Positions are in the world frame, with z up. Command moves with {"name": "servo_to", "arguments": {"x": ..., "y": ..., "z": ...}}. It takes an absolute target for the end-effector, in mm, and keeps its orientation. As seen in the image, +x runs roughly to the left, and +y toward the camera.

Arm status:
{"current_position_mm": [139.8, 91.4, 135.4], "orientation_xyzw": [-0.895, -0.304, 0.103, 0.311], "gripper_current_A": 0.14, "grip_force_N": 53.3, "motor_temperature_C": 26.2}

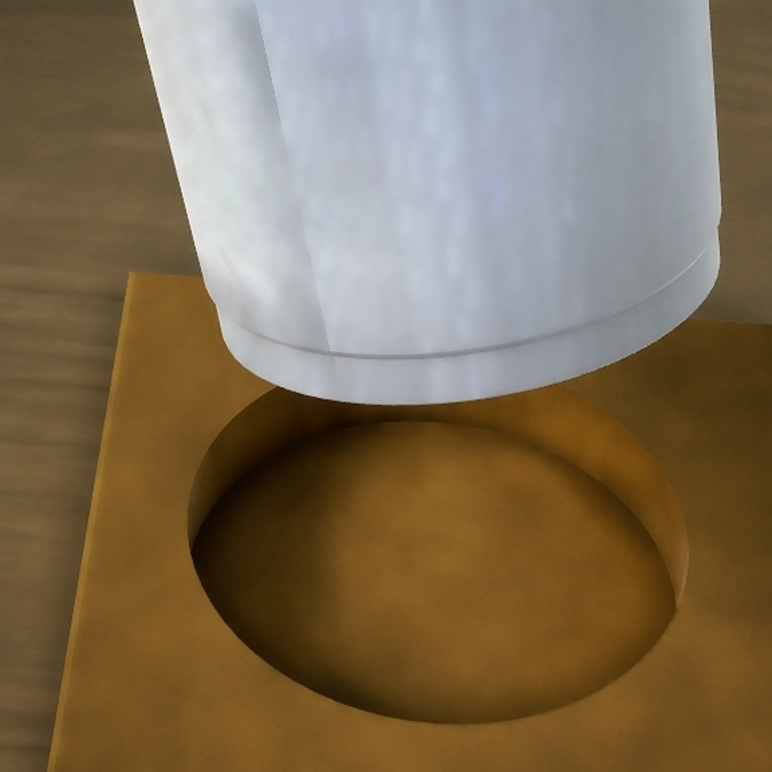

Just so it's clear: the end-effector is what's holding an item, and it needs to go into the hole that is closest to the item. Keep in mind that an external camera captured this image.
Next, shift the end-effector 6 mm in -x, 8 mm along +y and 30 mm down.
{"name": "servo_to", "arguments": {"x": 133.8, "y": 99.4, "z": 105.4}}
